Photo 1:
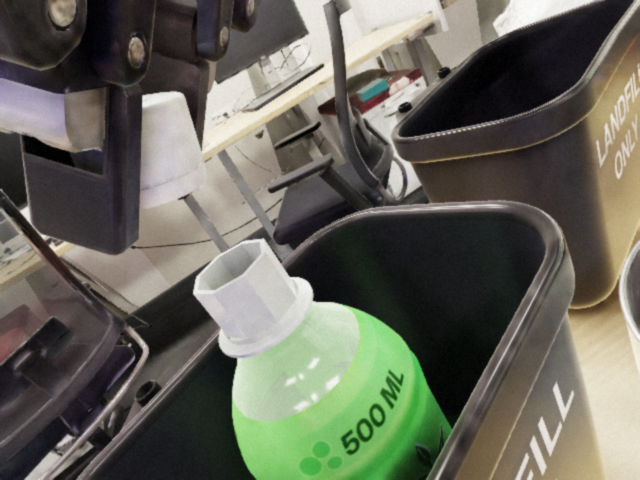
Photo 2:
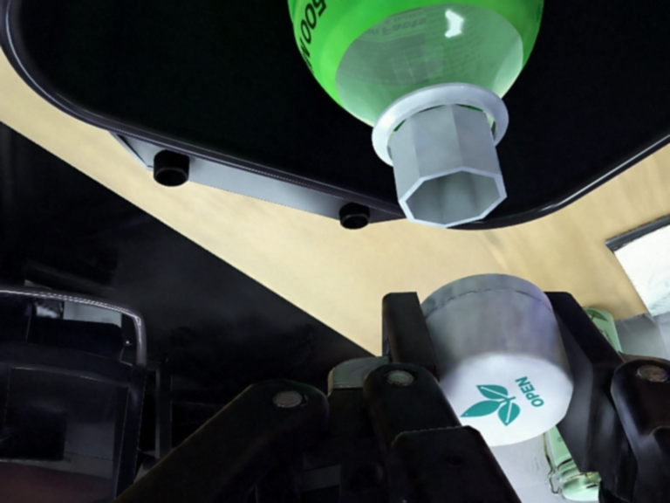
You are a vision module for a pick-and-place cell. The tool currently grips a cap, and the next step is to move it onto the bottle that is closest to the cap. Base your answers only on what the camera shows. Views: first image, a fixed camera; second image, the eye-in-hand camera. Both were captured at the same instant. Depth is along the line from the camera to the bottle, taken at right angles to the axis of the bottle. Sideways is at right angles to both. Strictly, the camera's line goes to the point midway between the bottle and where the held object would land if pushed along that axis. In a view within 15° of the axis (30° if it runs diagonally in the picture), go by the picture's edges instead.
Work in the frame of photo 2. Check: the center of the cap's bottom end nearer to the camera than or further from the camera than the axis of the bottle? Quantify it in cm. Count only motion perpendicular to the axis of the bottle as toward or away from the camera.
further, 0.50 cm

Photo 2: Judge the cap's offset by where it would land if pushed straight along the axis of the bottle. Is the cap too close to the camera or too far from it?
Too far

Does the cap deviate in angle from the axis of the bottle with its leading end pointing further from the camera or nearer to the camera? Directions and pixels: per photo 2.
further

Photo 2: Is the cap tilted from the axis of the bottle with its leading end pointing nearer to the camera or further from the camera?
further
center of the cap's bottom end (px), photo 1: (149,189)
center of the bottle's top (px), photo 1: (229,265)
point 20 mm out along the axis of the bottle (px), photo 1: (186,207)
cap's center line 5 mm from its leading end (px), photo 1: (142,170)
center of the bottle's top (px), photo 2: (452,199)
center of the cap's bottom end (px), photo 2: (480,323)
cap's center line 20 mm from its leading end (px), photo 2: (497,400)
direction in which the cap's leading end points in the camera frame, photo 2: [-0.01, -0.66, 0.75]
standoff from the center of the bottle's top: 2.85 cm
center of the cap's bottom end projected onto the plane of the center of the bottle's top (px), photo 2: (458,209)
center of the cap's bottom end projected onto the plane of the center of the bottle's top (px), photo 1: (213,274)
